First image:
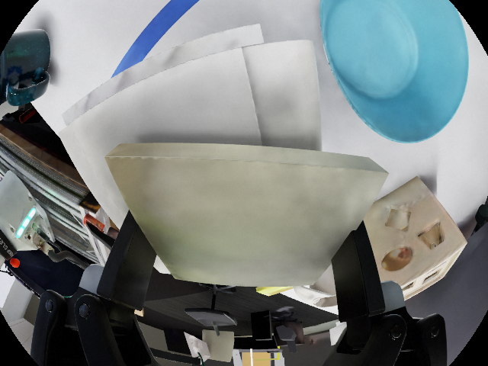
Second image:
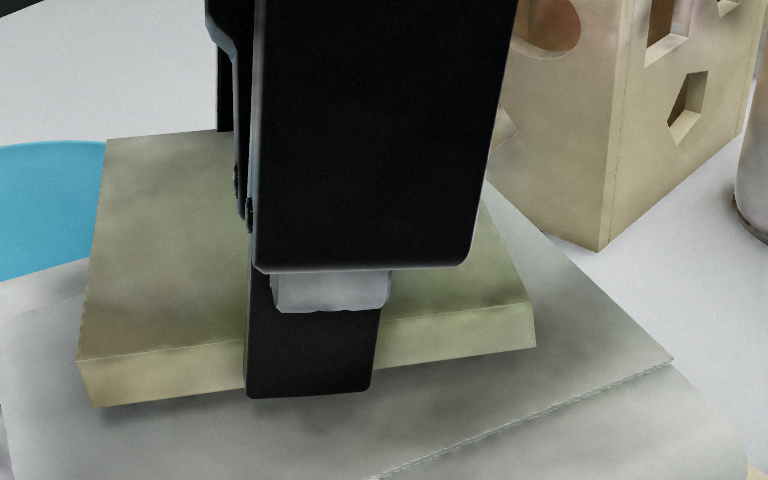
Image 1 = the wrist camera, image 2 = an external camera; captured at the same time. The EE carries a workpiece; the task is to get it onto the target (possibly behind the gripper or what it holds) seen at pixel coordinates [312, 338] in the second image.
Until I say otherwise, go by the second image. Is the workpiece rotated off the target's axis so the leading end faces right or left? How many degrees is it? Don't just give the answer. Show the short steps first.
Leading end at (301, 252)
10 mm back along its center line: (298, 211)
If it were straight, that would be at (296, 212)
The difference has a component of 2.6 px right
At about 4.95 px/mm, that's 2.6 / 4.95 = 0.5 mm
Its tail end leans asin(0.5 / 10) = 3° that way, so its leading end points left
Answer: 3 deg left

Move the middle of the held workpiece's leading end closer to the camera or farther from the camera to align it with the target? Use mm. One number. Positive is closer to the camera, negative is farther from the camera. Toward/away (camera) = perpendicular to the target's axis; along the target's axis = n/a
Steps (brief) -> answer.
The second image: leading end at (301, 252), target at (312, 338)
The first image: leading end at (243, 232), target at (188, 220)
Let g be the gap along the axis, d the offset away from the second image's camera, and s the offset to the right in the second image
s ≈ -0.1 mm
In the second image it looks 18.1 mm out along the axis: 0.76 g + 0.65 d = 18.1
In the first image it looks 22.1 mm across the axis (right is positive): 0.94 d + 0.33 s = 22.1
Solving: g = 3.7 mm, d = 23.5 mm
Answer: 23.5

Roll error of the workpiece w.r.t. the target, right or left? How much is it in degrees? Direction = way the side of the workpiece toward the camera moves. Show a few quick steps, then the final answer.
Across its leading end, its midline runs from (100, 275) to (488, 230)
Matched to the target, that would run from (104, 302) to (472, 208)
So it's rolled about 13° left
Answer: 13 deg left
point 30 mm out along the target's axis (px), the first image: (169, 285)
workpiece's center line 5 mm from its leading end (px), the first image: (242, 243)
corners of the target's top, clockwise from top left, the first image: (67, 124), (242, 45), (283, 274), (177, 277)
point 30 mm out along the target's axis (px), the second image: (296, 207)
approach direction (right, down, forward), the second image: [0.05, 0.81, 0.58]
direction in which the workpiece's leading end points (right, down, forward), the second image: [0.00, 0.83, 0.57]
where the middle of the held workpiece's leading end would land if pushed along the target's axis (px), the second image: (302, 266)
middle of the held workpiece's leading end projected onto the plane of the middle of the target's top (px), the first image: (243, 225)
